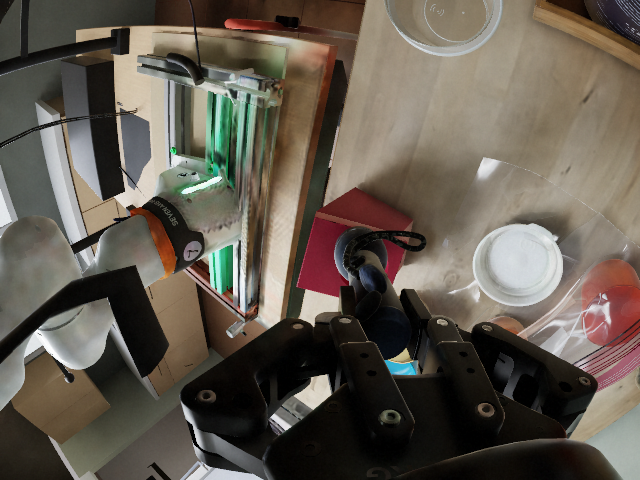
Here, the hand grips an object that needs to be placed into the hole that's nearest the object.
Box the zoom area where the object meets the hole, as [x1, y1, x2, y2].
[240, 130, 450, 340]
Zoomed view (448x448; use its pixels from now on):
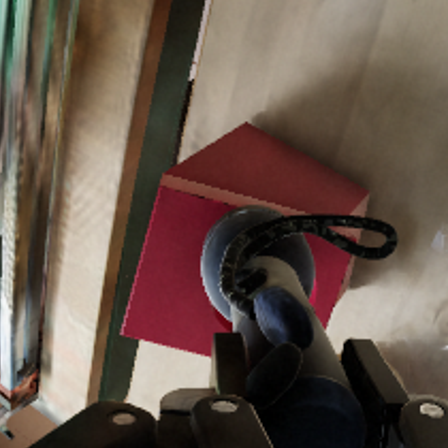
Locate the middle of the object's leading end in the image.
(253, 254)
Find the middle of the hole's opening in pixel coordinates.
(263, 291)
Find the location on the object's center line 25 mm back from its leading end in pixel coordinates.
(259, 272)
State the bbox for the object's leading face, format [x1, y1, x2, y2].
[202, 204, 304, 303]
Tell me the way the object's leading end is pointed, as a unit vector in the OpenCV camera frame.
[0.03, -0.23, 0.97]
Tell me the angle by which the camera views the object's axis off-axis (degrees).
16
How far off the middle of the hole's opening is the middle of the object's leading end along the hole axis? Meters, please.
Unclear at this size: about 0.0000 to 0.0300 m. A closer look would settle it.
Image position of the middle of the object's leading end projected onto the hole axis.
(265, 300)
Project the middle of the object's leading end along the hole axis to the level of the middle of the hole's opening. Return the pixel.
(251, 247)
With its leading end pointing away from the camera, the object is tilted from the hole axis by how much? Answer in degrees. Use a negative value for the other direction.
0
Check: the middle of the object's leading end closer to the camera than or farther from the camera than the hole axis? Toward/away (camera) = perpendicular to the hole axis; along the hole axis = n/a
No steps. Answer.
Closer
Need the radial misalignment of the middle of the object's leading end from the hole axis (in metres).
0.0205
